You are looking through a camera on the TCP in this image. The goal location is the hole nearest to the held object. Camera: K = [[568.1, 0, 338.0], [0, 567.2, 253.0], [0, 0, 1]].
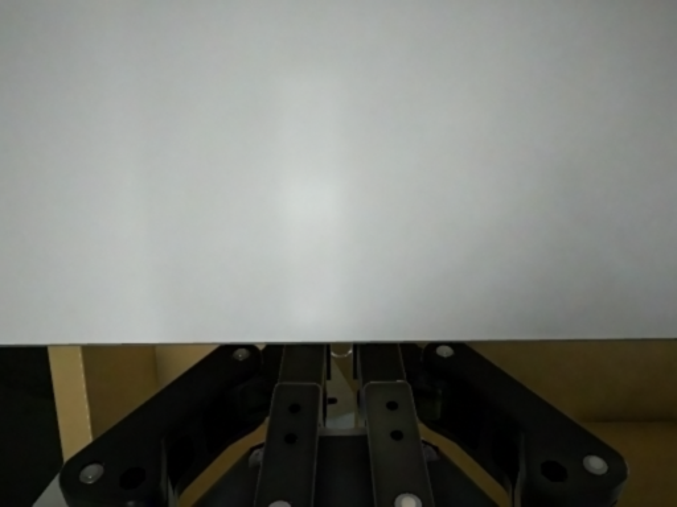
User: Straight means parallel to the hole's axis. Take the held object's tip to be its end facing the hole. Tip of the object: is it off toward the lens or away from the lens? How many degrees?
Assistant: Away from the lens, 9°

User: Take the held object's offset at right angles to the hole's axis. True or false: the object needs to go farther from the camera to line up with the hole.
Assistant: True

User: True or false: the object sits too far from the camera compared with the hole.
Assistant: False

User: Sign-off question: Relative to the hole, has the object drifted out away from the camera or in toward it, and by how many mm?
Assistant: In toward the camera, 5.9 mm

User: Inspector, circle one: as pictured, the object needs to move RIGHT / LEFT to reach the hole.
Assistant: Left
